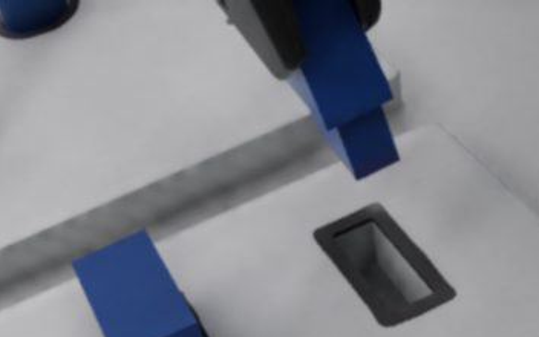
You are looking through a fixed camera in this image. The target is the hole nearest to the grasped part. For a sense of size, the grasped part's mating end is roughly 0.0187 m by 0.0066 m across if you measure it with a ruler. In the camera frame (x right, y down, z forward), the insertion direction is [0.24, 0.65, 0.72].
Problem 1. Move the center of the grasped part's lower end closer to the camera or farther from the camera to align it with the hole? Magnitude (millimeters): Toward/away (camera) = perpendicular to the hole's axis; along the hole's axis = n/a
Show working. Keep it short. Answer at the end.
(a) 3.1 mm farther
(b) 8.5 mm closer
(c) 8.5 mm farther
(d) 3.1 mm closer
Bottom at (357, 145), hole at (381, 262)
Gap along the axis ≈ 16.6 mm
Pushed straight in, it lands at (366, 225)
Its miss has a component of 38.2 px farther from the camera
Scale that way ≈ 4.52 px/mm
Offset = 38.2 / 4.52 = 8.5 mm
Final answer: b
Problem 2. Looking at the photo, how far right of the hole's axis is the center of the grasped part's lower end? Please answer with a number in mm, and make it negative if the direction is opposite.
-1.7
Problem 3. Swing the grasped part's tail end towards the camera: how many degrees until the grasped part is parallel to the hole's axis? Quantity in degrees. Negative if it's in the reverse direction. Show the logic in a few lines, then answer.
If it were straight, the grasped part would be seen about 51° from end-on
It's seen about 61° from end-on
Its tail end leans 61 - 51 = 10° farther from the camera, so its bottom points closer to the camera
Final answer: 10
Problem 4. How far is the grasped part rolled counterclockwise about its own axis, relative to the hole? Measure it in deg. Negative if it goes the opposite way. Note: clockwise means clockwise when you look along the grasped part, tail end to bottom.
-6
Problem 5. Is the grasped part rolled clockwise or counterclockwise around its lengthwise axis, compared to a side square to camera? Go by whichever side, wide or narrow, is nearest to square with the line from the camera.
Counterclockwise
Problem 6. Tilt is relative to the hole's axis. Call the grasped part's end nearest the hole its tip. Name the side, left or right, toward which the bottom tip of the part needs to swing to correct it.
left
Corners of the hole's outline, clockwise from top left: (330, 234), (372, 216), (436, 292), (391, 313)
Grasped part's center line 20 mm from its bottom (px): (311, 24)
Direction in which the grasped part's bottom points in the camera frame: [0.42, 0.73, 0.54]
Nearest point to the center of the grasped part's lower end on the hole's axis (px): (373, 181)
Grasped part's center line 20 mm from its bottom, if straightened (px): (343, 27)
